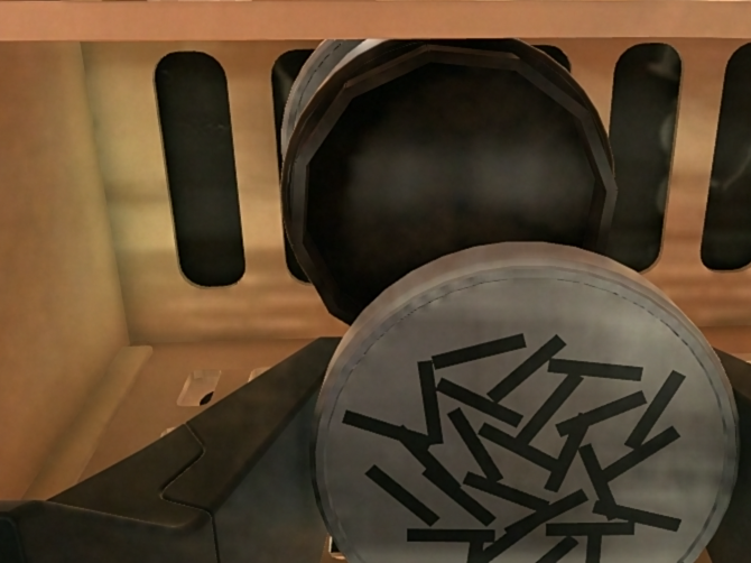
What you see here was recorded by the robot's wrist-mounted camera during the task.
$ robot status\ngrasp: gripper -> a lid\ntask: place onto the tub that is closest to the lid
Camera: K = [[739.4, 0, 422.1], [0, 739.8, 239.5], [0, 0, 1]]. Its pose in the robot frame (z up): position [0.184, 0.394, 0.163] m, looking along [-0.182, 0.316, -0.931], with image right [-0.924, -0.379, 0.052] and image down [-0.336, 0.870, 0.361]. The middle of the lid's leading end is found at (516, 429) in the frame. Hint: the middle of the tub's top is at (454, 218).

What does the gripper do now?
Swing the lid's rear end 7° farther from the camera, pivoting on its leading end. Move the lid 23 mm closer to the camera. Then slide it straight on.

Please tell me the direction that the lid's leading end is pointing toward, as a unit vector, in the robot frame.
[-0.10, 0.08, -0.99]

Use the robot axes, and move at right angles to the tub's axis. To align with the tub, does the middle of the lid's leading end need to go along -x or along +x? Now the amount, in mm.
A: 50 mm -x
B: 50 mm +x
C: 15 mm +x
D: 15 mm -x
C

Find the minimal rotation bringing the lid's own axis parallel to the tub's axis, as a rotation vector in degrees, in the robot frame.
[-4, -6, 0]

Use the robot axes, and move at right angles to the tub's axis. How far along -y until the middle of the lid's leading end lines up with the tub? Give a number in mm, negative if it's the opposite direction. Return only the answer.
18

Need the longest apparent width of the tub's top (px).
330 px

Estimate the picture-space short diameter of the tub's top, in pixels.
305 px

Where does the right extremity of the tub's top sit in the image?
(615, 172)

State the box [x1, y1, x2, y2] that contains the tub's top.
[291, 51, 617, 358]

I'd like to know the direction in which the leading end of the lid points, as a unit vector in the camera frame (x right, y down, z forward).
[0.01, -0.26, 0.97]

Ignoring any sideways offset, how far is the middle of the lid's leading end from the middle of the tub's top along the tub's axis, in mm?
14 mm

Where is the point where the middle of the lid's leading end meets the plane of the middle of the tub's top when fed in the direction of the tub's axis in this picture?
(498, 368)
